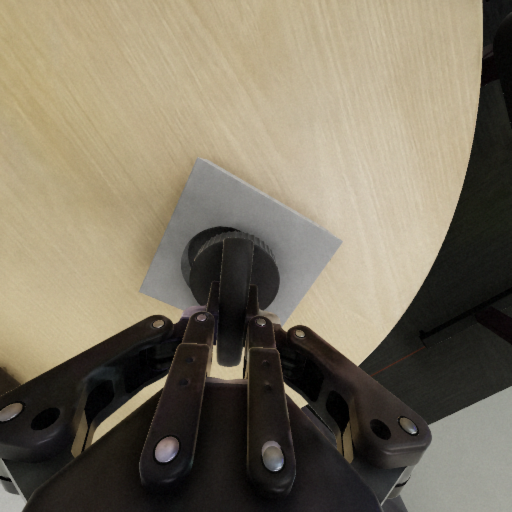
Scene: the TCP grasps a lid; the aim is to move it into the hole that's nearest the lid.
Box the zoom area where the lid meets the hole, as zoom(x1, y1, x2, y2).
zoom(110, 180, 320, 390)
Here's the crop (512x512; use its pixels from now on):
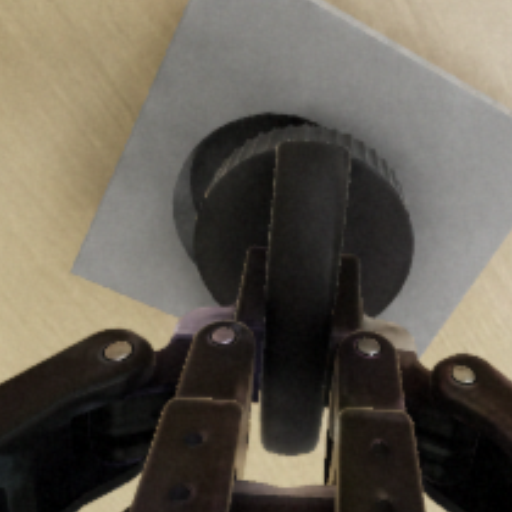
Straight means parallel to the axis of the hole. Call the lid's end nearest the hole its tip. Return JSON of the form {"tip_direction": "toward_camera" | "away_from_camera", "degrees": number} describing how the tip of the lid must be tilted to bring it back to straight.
{"tip_direction": "away_from_camera", "degrees": 1.8}
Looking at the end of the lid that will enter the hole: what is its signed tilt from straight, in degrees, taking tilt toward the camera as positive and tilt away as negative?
1.8°
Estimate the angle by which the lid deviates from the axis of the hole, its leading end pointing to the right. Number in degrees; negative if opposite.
-0.6
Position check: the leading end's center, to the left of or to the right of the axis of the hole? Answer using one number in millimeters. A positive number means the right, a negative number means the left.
11
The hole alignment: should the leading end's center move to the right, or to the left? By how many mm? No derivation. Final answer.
left, 11 mm
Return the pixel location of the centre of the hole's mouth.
(276, 213)
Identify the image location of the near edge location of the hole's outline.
(291, 114)
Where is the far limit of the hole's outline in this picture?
(263, 301)
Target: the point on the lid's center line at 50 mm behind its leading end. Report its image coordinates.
(300, 307)
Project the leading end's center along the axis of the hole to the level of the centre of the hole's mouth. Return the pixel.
(307, 215)
